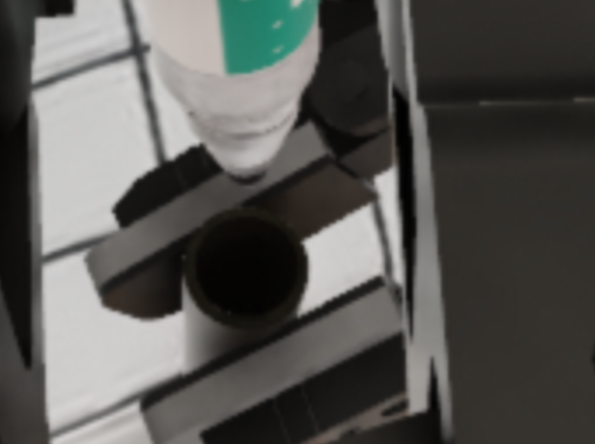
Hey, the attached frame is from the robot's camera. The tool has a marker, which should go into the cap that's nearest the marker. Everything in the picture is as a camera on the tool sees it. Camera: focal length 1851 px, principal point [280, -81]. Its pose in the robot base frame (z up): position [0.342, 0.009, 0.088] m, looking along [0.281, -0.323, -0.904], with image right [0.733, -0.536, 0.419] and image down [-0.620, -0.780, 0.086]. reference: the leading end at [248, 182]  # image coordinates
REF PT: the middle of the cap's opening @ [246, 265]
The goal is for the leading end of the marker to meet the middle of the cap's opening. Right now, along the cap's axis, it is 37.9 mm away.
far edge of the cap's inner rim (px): [253, 217]
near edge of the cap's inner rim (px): [239, 315]
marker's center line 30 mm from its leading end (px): [234, 38]
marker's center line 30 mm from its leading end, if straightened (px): [266, 56]
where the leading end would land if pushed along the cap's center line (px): [232, 299]
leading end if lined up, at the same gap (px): [265, 143]

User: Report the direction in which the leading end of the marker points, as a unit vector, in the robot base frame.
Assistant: [-0.09, -0.72, -0.68]

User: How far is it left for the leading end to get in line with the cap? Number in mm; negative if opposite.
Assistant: -1

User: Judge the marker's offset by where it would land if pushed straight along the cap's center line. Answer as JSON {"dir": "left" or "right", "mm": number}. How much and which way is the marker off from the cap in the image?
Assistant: {"dir": "left", "mm": 1}

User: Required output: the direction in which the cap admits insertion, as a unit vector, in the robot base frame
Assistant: [-0.13, -0.64, -0.76]

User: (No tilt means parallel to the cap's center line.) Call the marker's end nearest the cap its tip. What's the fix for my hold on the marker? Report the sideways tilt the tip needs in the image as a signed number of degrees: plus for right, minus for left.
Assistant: -6°

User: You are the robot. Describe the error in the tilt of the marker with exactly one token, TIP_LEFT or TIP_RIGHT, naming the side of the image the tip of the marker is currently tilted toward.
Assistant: TIP_RIGHT

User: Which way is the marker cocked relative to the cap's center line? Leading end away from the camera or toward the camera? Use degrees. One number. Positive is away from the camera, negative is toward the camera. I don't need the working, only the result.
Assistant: -3

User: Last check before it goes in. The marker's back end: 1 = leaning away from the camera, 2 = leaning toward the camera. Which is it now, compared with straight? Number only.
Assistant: 1

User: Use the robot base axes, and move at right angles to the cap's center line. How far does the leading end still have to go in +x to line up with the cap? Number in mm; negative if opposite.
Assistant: +4

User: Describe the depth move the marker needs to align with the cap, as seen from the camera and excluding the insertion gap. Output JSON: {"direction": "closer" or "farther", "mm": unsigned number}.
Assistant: {"direction": "farther", "mm": 5}

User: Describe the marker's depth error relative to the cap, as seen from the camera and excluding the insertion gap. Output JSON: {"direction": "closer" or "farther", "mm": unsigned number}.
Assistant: {"direction": "closer", "mm": 5}
